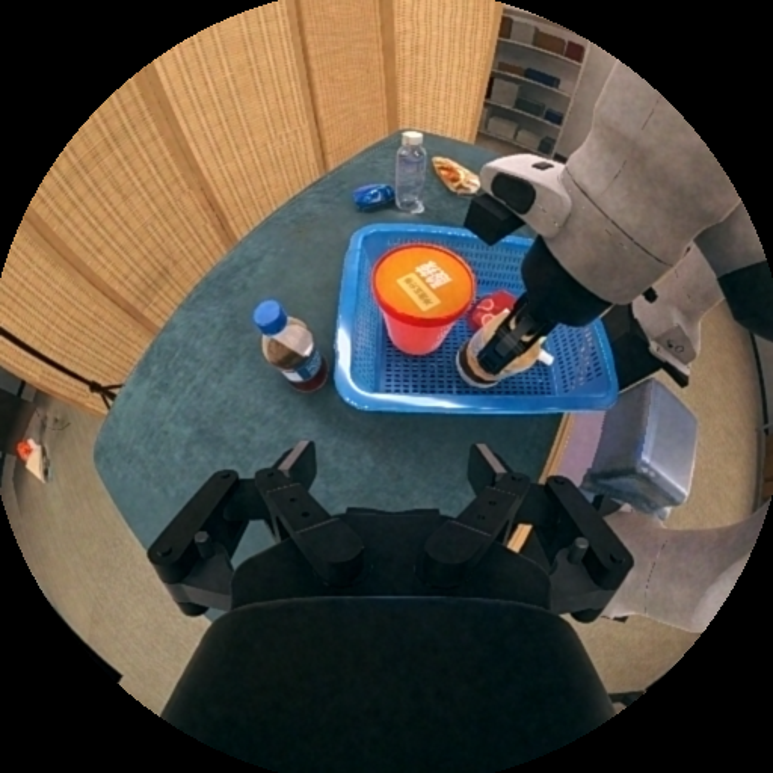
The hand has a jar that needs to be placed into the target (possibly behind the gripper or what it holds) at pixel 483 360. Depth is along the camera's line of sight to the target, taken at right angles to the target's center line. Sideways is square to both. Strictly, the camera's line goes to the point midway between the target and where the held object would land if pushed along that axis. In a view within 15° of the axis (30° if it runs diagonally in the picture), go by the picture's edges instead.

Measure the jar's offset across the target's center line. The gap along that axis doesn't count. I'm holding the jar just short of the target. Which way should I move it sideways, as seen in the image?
Left.

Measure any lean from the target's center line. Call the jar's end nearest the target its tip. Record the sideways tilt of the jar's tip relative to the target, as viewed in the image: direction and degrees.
Left, 11.2°

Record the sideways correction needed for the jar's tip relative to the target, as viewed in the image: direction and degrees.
Right, 11.2°
